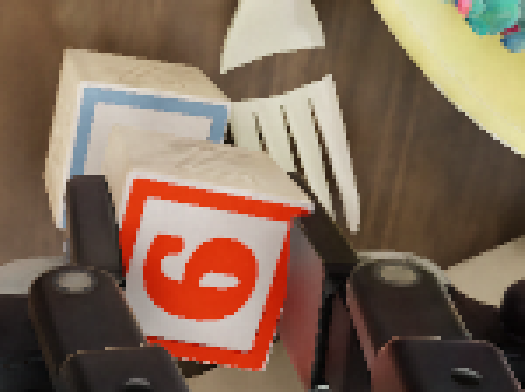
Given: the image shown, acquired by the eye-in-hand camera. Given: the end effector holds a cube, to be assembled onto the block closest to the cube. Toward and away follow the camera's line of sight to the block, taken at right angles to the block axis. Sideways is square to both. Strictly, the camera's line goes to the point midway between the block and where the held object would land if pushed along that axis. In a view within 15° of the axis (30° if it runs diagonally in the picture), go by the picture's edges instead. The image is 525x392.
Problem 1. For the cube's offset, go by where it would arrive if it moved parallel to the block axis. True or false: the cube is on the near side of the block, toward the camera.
False

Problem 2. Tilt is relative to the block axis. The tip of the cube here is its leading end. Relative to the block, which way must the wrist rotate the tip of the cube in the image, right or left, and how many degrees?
Left, 2 degrees

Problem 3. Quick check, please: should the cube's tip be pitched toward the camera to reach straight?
Yes

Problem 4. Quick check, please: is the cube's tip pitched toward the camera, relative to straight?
No

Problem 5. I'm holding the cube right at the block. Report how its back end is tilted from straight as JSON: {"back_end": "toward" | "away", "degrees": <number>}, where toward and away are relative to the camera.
{"back_end": "toward", "degrees": 4}

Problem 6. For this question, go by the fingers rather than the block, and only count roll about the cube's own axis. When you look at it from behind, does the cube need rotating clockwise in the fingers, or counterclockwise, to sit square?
counterclockwise

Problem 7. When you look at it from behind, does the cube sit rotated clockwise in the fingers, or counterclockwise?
clockwise

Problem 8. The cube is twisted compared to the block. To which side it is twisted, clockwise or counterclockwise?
Clockwise

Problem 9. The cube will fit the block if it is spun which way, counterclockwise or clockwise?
counterclockwise

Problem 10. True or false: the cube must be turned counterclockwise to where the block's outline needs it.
True
